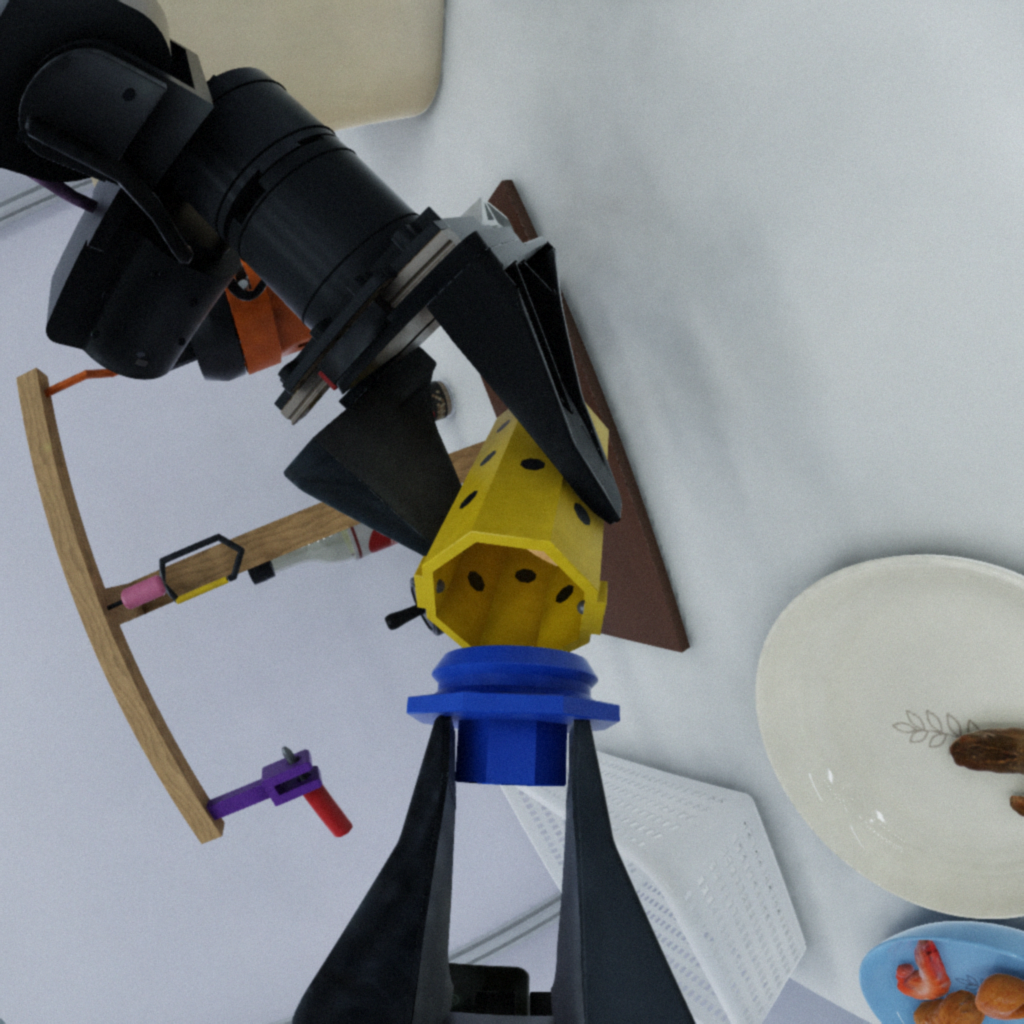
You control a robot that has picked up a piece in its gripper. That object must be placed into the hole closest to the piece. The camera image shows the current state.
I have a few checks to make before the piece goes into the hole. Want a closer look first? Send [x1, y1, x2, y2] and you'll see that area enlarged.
[310, 490, 750, 930]
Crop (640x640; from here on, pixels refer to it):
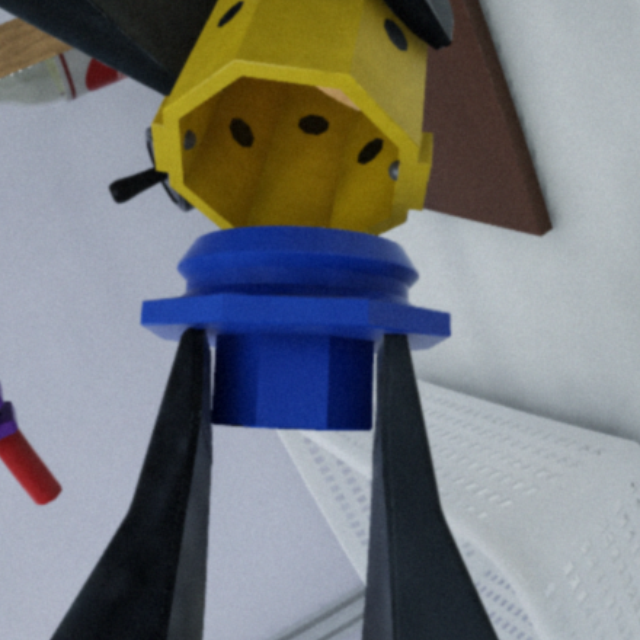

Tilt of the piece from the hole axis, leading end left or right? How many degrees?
left, 11.2°

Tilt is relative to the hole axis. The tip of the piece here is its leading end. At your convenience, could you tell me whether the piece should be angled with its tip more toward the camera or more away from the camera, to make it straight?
Away

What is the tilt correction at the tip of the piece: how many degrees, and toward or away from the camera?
27.0° away from the camera

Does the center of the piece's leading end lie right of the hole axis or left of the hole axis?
right

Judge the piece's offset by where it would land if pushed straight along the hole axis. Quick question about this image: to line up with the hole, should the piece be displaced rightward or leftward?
It should be displaced leftward.

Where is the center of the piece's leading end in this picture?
(298, 251)

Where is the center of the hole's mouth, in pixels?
(287, 170)

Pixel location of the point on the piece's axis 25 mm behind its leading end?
(292, 403)

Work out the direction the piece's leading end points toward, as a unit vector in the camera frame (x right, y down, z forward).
[0.04, -0.88, 0.48]

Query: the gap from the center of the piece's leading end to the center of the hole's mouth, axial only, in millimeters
18.7 mm

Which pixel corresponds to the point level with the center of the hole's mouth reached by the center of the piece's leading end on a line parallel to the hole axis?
(316, 174)
